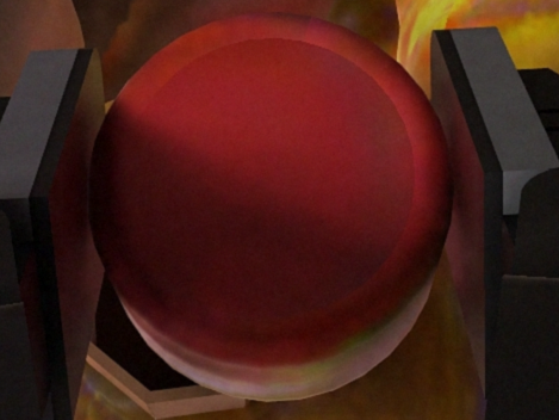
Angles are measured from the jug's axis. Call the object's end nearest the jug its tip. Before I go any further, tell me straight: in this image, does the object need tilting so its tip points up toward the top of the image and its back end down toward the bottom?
Yes

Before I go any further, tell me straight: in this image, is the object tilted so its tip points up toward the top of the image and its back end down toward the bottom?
No

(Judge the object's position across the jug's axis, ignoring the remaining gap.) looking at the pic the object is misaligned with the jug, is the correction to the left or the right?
to the left

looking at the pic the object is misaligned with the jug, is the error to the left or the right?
to the right

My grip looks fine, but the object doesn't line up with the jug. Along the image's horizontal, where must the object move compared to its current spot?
To the left of it.
